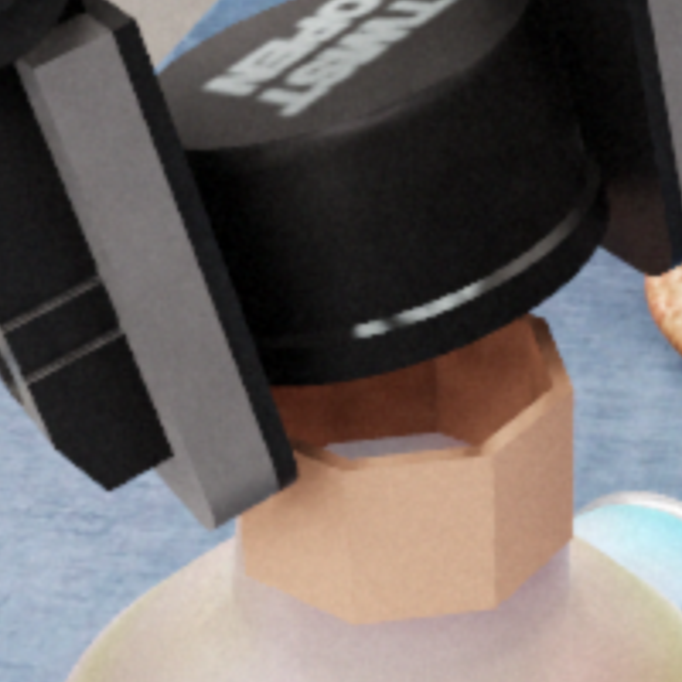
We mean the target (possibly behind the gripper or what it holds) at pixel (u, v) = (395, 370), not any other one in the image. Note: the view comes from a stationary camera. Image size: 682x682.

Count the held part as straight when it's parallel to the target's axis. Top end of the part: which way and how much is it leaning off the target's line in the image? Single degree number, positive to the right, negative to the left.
-15°

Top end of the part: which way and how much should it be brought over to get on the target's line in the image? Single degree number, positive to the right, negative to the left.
15°

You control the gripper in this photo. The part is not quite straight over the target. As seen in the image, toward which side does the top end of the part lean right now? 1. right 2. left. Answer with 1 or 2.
2

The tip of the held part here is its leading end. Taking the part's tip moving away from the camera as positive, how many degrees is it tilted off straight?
-3°

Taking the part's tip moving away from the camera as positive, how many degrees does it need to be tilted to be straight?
3°

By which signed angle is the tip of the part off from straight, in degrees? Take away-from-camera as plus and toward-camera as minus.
-3°
